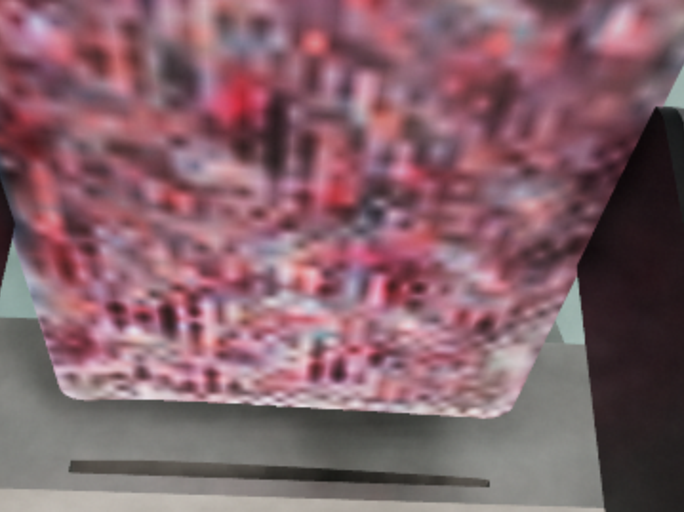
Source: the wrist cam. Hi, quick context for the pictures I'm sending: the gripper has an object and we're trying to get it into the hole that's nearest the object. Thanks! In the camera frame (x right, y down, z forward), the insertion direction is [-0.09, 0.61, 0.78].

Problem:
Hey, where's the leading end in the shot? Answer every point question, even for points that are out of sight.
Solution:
[289, 405]

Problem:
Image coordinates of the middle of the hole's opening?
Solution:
[283, 472]

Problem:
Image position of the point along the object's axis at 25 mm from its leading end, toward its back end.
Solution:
[298, 287]

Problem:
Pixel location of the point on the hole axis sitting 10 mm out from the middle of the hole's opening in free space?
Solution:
[285, 432]

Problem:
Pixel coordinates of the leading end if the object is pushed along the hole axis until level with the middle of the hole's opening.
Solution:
[287, 455]

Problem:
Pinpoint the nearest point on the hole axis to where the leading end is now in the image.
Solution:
[285, 422]

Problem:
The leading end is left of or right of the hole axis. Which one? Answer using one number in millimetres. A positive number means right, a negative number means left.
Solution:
0

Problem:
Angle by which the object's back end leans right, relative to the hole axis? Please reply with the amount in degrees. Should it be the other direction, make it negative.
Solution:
+0.4

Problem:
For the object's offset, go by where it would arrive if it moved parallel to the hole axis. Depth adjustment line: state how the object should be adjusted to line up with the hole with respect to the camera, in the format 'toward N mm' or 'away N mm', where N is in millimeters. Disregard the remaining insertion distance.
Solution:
toward 3 mm

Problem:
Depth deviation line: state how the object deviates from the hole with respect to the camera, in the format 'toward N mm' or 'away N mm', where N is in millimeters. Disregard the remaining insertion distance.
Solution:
away 3 mm

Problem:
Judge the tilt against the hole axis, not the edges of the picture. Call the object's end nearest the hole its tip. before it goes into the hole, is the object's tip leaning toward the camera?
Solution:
no

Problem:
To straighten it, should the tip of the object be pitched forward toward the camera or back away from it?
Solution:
The tip should be pitched forward toward the camera.
